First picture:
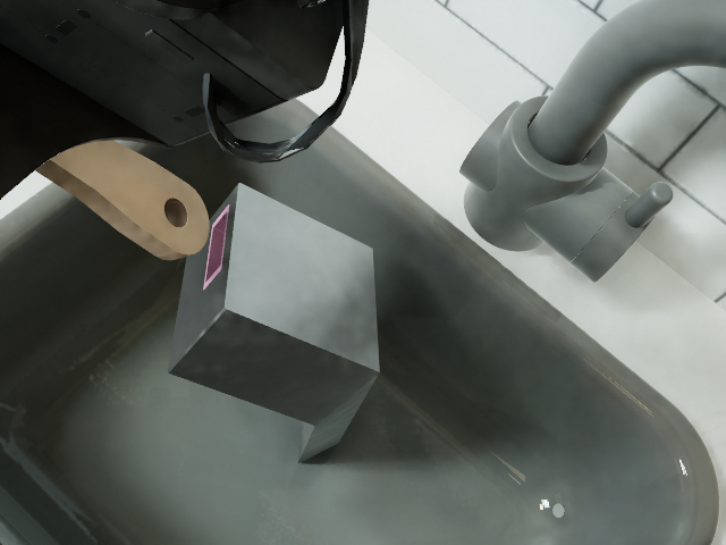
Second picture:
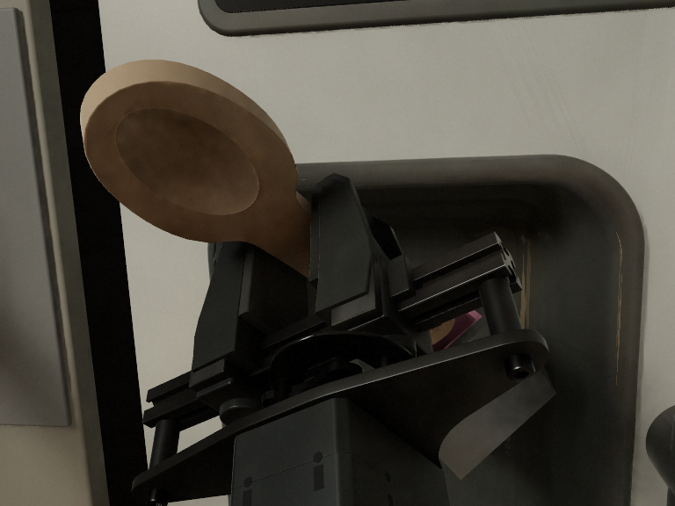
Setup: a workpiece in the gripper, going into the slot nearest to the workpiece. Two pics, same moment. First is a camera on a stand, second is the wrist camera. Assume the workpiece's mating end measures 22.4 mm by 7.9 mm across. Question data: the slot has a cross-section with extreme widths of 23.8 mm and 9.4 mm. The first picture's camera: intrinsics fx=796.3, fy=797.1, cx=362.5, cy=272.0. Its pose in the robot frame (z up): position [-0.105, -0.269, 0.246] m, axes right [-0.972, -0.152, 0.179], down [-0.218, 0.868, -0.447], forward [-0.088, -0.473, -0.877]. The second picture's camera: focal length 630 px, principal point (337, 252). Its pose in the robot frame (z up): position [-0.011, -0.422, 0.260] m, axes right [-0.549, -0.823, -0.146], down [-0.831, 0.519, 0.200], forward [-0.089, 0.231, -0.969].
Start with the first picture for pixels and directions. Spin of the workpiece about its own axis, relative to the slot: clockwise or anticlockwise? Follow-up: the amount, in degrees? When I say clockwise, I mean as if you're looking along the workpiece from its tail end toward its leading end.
Clockwise, 16°
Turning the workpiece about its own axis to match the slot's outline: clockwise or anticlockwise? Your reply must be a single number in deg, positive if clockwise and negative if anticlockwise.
-16
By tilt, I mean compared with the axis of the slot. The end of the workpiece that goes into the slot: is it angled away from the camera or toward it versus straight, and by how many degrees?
Away from the camera, 21°
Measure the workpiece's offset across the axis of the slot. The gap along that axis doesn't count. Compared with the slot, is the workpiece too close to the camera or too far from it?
Too close
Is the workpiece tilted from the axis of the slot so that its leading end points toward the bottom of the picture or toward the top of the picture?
Down
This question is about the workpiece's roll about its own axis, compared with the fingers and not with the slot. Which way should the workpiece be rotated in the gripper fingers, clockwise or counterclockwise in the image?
Clockwise
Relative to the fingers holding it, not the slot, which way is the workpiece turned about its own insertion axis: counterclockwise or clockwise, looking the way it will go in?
Counterclockwise
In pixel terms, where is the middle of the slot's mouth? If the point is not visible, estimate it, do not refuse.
(216, 245)
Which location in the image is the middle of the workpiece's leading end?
(199, 237)
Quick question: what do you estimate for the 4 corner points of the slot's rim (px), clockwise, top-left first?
(227, 210), (220, 265), (205, 283), (213, 228)
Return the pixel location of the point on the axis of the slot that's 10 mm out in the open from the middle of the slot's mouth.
(187, 232)
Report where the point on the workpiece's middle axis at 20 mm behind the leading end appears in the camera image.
(149, 205)
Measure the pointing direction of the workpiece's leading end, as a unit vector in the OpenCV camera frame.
[0.54, 0.42, 0.73]
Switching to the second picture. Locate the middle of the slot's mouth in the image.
(446, 334)
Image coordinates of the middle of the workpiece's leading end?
(435, 332)
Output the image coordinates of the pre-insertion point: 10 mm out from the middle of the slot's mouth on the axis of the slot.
(433, 318)
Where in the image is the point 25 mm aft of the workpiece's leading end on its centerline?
(404, 310)
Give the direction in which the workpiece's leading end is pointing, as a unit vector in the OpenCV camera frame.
[0.53, 0.39, 0.75]
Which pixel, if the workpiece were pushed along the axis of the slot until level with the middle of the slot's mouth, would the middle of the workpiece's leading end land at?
(444, 344)
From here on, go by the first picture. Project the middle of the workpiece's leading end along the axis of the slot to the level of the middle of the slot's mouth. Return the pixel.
(220, 247)
